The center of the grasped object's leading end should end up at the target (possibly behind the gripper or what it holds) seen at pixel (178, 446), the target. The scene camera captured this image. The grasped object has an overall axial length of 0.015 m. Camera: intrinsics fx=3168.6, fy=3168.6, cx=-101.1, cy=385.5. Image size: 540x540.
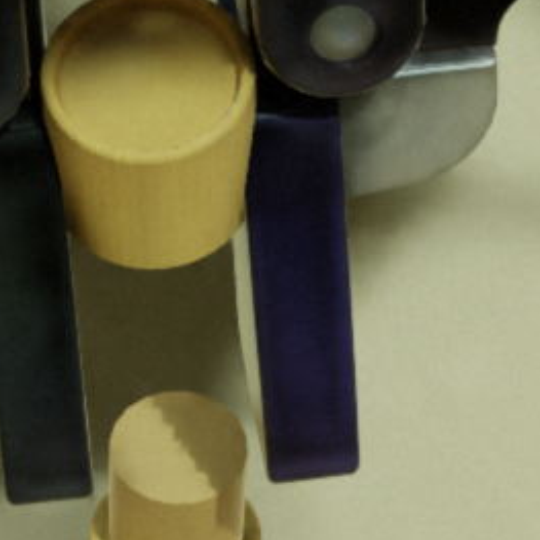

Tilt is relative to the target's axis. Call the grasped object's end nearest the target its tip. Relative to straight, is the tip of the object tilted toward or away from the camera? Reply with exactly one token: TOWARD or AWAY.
AWAY
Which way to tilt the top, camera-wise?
Away from the camera.
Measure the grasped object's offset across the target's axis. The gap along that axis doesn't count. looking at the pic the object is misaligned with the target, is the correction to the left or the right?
to the right
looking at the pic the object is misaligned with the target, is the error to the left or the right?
to the left
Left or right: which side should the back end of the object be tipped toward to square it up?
Right
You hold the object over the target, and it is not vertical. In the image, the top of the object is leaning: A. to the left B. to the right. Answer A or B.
A
